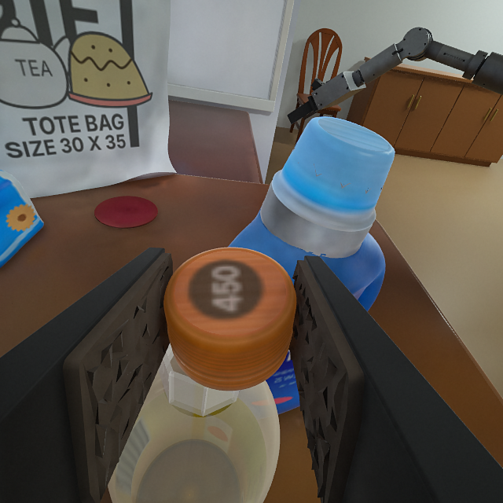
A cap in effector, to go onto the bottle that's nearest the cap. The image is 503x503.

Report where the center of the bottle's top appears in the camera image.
(206, 342)
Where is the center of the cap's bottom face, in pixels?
(231, 333)
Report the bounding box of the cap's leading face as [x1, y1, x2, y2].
[171, 288, 289, 391]
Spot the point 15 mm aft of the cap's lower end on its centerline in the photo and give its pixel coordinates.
(231, 297)
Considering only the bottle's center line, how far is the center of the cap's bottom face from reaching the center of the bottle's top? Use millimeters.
5 mm
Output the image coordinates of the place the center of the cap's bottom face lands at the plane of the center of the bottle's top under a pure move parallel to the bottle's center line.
(229, 344)
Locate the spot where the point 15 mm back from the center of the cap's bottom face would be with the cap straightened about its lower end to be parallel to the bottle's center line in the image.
(238, 295)
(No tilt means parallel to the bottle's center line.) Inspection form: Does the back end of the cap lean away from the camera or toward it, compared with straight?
The back end leans 4° toward the camera.
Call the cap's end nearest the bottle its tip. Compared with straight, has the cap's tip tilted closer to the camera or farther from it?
Farther from the camera.
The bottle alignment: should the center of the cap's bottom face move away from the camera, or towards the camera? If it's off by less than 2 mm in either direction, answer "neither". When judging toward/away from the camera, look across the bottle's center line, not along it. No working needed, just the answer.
neither
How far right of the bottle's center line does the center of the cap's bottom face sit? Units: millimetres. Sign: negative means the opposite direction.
6
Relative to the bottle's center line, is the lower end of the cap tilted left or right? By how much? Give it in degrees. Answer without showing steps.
Right, 6°
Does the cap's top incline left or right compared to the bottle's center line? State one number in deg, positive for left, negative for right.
6
